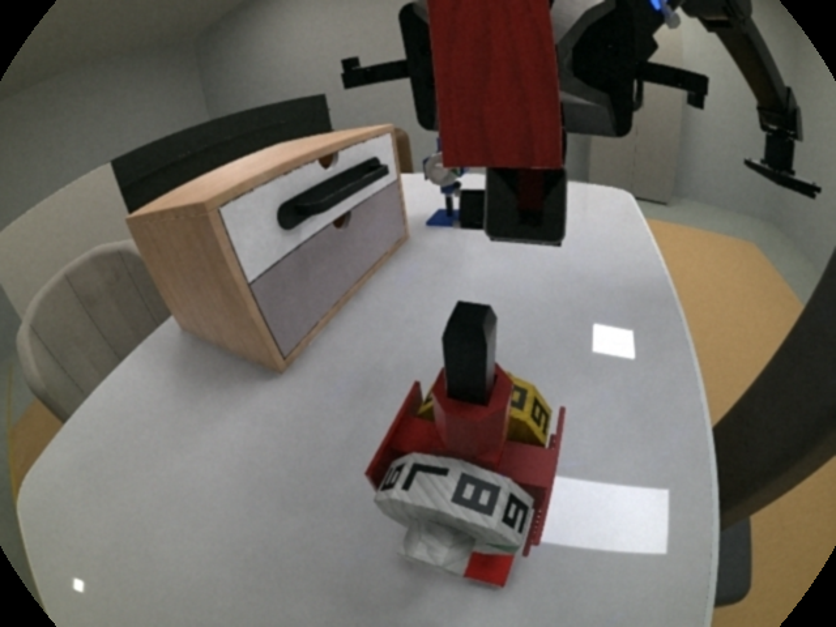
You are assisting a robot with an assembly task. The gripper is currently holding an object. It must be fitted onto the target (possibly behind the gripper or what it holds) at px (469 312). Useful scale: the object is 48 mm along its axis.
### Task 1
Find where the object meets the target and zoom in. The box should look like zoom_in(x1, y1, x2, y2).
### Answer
zoom_in(310, 0, 720, 410)
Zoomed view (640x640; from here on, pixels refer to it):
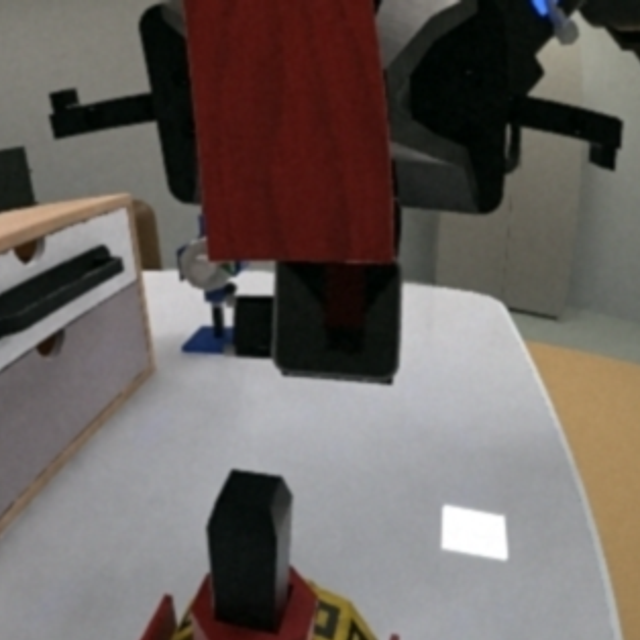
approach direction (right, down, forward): [0.12, 0.78, 0.61]

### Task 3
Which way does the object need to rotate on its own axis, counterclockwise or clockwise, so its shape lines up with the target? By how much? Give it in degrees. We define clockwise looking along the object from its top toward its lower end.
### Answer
clockwise, 8°
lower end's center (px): (314, 252)

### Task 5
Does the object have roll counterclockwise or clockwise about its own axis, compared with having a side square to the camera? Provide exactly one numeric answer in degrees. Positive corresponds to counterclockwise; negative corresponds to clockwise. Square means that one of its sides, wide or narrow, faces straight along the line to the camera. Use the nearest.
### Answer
-5
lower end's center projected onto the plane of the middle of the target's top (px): (311, 466)
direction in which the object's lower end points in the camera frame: [0.09, 0.88, 0.47]
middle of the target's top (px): (249, 487)

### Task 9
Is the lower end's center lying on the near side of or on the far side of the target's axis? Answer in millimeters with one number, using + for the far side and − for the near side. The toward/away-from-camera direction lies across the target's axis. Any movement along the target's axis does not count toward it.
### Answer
+6.0
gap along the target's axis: 35.8 mm

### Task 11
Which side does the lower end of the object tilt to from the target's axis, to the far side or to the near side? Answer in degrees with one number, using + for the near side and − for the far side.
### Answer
+10

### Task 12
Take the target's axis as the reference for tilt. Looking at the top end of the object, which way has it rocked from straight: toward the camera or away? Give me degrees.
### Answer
Away from the camera, 10°
